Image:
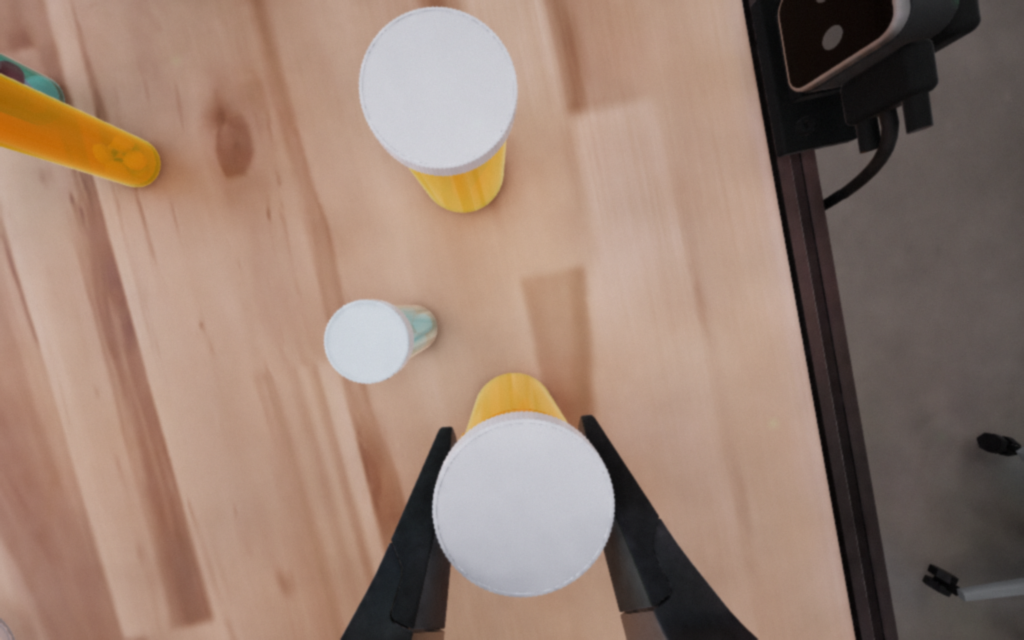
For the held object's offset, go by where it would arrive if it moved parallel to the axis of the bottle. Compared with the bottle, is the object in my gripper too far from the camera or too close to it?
It's too close to the camera.

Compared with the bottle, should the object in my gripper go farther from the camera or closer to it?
It should go farther from the camera.
